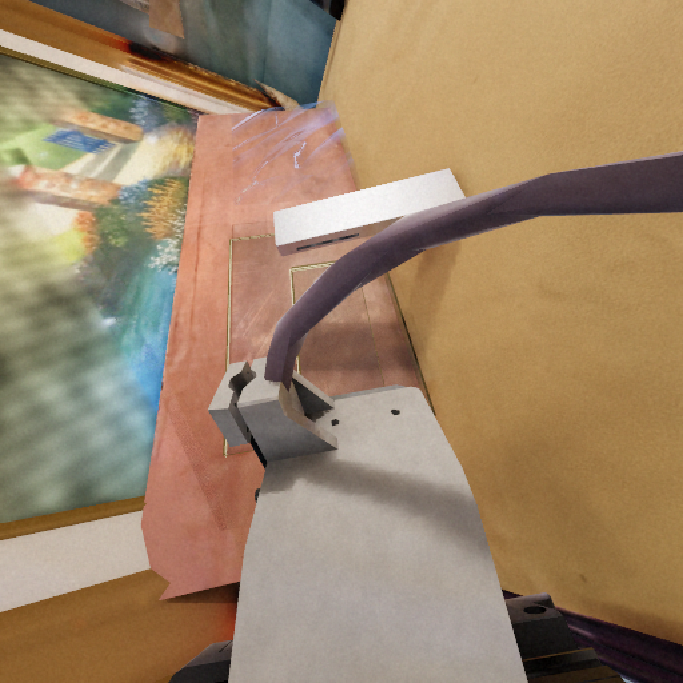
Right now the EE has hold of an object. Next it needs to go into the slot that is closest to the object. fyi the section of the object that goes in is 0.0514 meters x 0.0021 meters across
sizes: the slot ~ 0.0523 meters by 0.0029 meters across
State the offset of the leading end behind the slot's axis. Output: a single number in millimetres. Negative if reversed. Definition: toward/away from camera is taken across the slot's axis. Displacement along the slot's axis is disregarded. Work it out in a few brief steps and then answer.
Leading end at (322, 262), slot at (327, 242)
Gap along the axis ≈ 22.4 mm
Pushed straight in, it lands at (319, 241)
Its miss has a component of 2.2 px toward the viewer
Scale that way ≈ 0.96 px/mm
Offset = 2.2 / 0.96 = 2.3 mm
Final answer: -2.3
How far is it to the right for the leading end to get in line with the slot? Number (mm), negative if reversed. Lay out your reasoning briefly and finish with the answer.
Leading end at (322, 262), slot at (327, 242)
Gap along the axis ≈ 22.4 mm
Pushed straight in, it lands at (319, 241)
Its miss has a component of 7.9 px to the left
Scale that way ≈ 1.23 px/mm
Offset = 7.9 / 1.23 = 6.4 mm
Final answer: 6.4
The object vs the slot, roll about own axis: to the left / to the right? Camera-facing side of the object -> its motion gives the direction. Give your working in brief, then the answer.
Across its leading end, its midline runs from (290, 268) to (354, 257)
Matched to the slot, that would run from (291, 269) to (354, 255)
So it's rolled about 4° to the right
Final answer: Right
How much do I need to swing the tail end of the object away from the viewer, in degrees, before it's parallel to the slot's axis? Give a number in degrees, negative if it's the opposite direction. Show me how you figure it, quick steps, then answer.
Leading end at (322, 262)
50 mm back along its center line: (331, 319)
If it were straight, that would be at (332, 318)
The difference has a component of 1.2 px away from the viewer
At about 0.7 px/mm, that's 1.2 / 0.7 = 1.7 mm
Its tail end leans asin(1.7 / 50) = 2° that way, so its leading end points toward the viewer
Final answer: -2
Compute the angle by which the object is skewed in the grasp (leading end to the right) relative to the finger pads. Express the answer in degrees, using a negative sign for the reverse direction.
1
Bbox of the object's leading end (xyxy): [290, 256, 354, 269]
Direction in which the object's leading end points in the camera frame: [-0.15, -0.92, 0.37]
